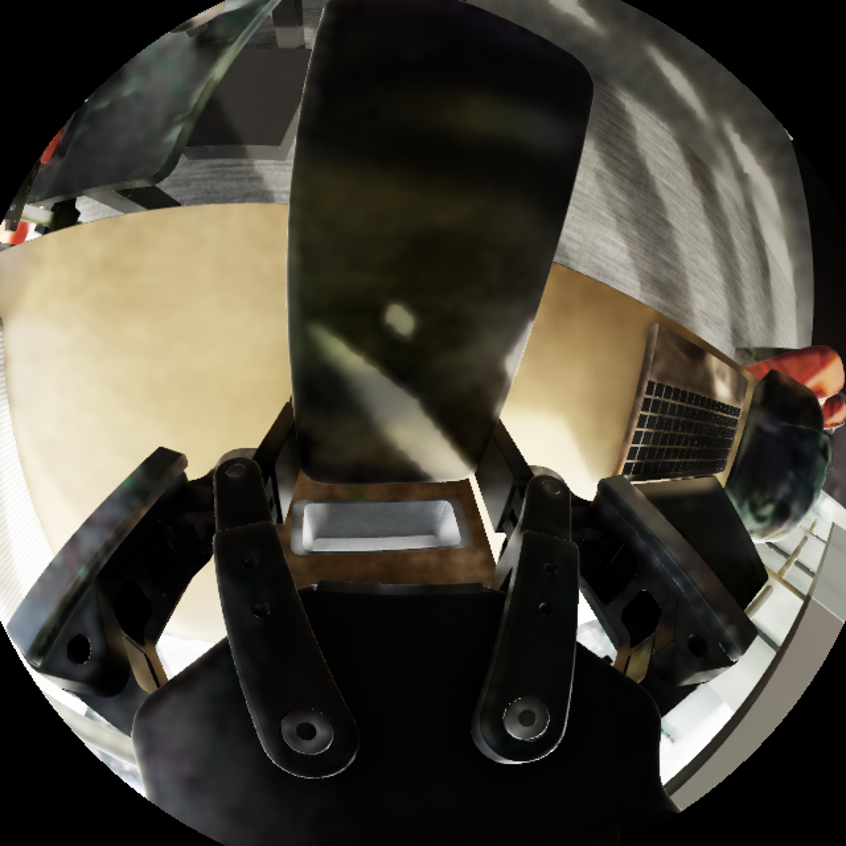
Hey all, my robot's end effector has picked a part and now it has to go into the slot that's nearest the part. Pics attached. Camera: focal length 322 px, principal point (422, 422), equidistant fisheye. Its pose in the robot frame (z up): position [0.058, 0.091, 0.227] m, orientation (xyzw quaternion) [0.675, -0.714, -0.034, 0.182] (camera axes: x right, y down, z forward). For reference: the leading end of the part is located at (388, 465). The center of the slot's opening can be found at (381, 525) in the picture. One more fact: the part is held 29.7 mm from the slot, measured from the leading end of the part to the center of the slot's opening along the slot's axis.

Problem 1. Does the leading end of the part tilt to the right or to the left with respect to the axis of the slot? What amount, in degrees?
0 degrees
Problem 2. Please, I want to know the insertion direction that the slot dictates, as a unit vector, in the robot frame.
[-0.91, 0.09, -0.41]
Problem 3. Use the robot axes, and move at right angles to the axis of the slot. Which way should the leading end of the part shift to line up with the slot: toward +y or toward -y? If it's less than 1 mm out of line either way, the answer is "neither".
+y
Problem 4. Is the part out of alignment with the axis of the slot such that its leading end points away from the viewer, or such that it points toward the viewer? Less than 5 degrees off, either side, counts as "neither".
neither
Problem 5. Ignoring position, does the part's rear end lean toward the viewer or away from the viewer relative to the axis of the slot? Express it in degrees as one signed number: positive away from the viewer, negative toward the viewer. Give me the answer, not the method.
-1
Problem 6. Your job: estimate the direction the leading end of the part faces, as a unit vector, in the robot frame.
[-0.90, 0.09, -0.43]
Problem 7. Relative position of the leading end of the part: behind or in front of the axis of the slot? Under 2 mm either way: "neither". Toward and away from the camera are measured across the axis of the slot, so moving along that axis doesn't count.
Behind
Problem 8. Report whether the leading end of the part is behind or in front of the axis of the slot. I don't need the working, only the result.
Behind
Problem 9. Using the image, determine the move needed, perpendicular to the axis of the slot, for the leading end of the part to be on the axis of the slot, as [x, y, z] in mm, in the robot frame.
[-3.3, 1.8, 7.7]
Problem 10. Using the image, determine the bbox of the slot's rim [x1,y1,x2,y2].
[301, 499, 462, 550]
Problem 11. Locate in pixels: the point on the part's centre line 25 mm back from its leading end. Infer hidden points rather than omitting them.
(394, 415)
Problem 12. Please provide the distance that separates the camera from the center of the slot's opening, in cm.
14.0 cm
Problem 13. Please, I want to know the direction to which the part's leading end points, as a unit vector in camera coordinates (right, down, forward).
[-0.16, 0.73, 0.66]
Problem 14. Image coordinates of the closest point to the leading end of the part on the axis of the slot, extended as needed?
(386, 483)
